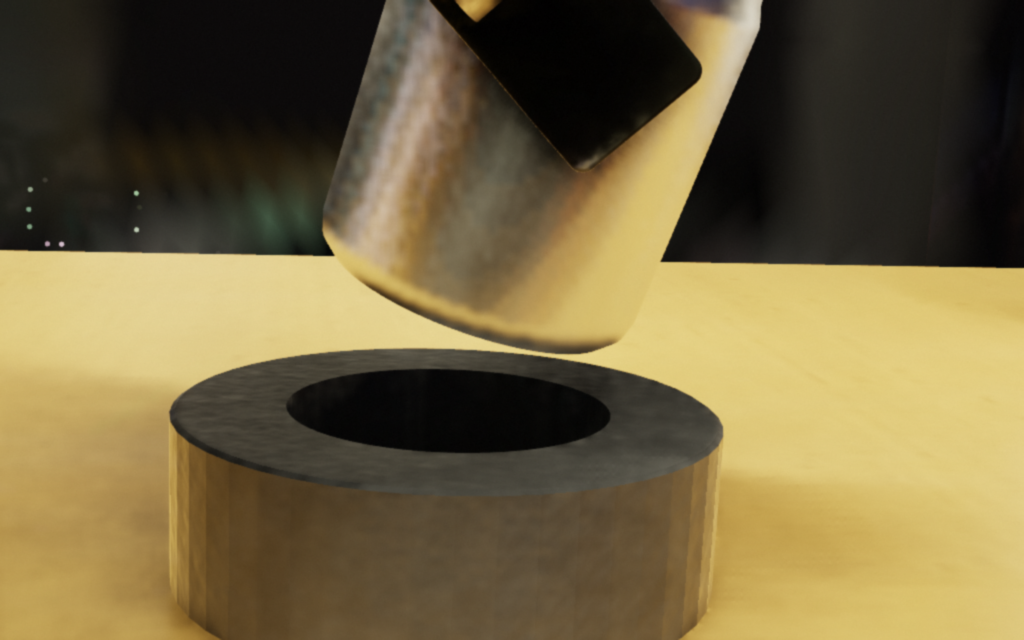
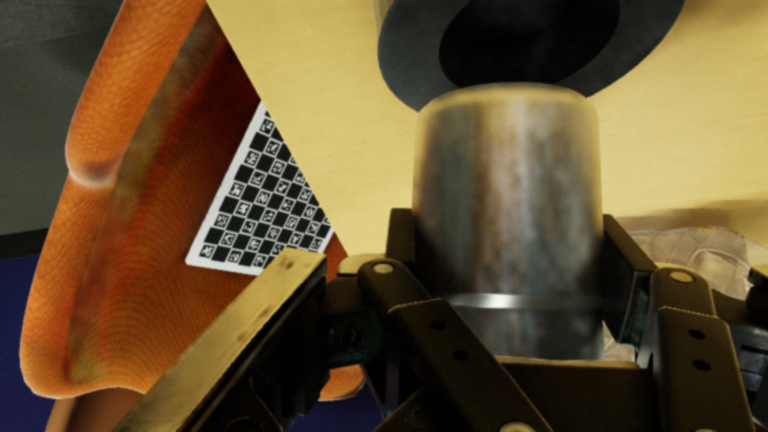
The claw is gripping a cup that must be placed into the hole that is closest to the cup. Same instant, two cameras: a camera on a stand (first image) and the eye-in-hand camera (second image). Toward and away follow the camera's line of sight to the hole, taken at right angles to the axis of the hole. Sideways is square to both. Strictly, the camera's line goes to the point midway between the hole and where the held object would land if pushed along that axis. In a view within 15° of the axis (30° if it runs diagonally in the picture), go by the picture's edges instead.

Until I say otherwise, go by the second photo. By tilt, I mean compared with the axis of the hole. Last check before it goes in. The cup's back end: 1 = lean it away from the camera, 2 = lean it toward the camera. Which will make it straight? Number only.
2
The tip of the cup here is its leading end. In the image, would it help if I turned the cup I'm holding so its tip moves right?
No
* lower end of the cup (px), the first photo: (470, 291)
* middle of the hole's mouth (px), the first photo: (449, 406)
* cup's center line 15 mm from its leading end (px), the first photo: (500, 206)
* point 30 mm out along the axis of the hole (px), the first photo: (455, 234)
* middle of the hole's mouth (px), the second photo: (526, 41)
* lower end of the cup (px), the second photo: (503, 108)
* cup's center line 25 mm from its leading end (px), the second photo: (503, 190)
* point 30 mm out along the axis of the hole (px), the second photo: (548, 121)
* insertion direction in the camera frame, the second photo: [-0.11, -0.91, 0.40]
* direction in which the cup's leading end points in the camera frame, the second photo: [0.03, -0.99, 0.12]
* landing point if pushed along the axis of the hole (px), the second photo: (489, 50)
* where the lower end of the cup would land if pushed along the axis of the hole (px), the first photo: (465, 424)
